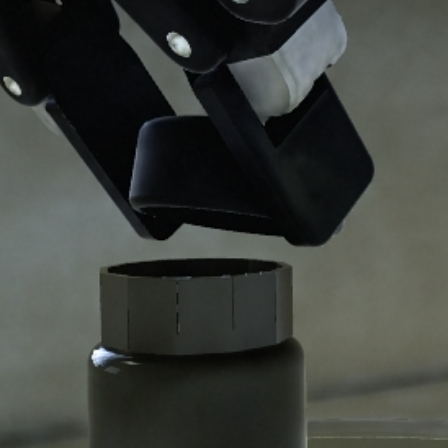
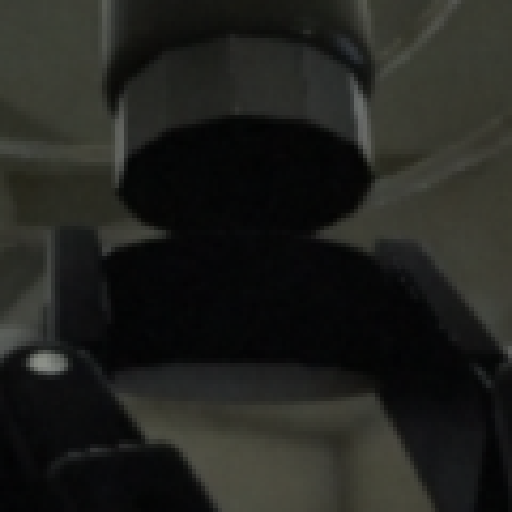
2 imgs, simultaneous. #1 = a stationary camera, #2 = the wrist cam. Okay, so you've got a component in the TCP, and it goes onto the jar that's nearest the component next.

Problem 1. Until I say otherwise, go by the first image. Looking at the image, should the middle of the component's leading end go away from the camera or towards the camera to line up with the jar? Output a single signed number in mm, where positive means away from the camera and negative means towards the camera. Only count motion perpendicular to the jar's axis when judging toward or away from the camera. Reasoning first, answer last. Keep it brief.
The first image: leading end at (235, 223), jar at (195, 266)
The second image: leading end at (234, 267), jar at (243, 186)
Let g be the gap along the axis, d the offset away from the first image's camera, and s the offset to the right in the first image
s ≈ 8.0 mm
In the first image it looks 8.5 mm out along the axis: 0.99 g + 0.1 d = 8.5
In the second image it looks -2.2 mm across the axis (right is positive): 0.64 d - 0.77 s = -2.2
Solving: g = 8.0 mm, d = 6.2 mm
Answer: -6.2
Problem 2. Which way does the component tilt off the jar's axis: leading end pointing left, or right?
left
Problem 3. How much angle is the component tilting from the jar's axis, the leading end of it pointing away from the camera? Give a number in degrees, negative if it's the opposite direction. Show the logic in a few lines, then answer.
If it were straight, the component would be seen about 87° from end-on
It's seen about 95° from end-on
Its back end leans 95 - 87 = 8° away from the camera, so its leading end points towards the camera
Answer: -8
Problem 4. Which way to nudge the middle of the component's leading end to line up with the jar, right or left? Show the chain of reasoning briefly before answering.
Leading end at (235, 223), jar at (195, 266)
Gap along the axis ≈ 7.9 mm
Pushed straight on, it lands at (235, 262)
Its miss has a component of 40.9 px right
Scale that way ≈ 5.1 px/mm
Offset = 40.9 / 5.1 = 8.0 mm
Answer: left
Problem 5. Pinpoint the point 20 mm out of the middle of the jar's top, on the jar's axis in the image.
(192, 162)
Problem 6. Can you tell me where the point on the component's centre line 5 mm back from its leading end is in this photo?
(238, 198)
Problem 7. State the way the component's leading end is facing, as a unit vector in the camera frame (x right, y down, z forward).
[-0.13, 0.99, -0.11]
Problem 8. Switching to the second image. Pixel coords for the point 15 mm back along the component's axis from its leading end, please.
(237, 370)
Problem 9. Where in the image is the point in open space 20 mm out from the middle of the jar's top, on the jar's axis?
(252, 315)
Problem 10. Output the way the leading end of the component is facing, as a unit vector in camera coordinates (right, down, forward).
[0.03, -0.91, 0.41]
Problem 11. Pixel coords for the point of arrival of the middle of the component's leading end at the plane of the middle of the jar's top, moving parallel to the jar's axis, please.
(231, 220)
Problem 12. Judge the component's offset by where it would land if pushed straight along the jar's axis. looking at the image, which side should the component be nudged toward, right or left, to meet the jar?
right
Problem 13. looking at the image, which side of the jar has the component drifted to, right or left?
left
